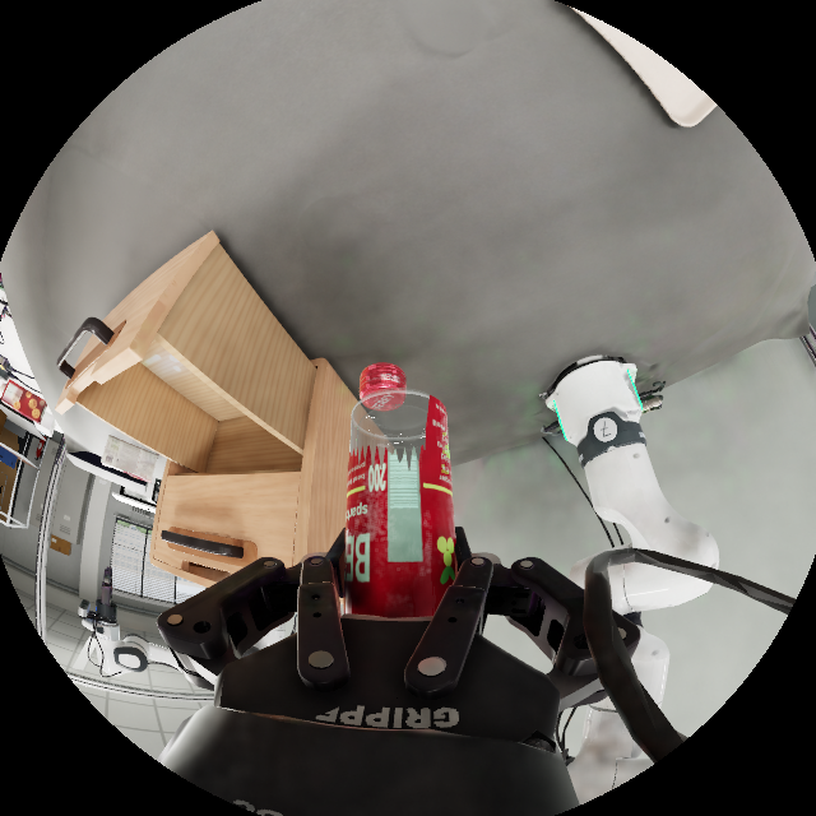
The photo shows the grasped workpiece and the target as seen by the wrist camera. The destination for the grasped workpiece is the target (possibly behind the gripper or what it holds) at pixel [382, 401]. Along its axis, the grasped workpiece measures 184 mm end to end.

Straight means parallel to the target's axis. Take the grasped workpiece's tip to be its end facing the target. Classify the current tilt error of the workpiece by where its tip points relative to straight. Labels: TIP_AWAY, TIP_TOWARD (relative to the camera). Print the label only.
TIP_AWAY
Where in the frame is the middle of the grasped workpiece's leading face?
(398, 411)
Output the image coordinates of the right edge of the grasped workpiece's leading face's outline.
(441, 412)
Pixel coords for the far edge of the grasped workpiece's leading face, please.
(397, 432)
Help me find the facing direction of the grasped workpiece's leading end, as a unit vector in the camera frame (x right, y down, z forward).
[-0.02, -0.84, 0.54]
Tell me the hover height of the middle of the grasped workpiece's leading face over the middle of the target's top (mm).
6.5
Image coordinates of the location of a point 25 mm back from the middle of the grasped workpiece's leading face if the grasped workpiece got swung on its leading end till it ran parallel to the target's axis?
(399, 452)
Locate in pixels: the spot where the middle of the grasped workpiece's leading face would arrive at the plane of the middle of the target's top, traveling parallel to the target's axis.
(398, 402)
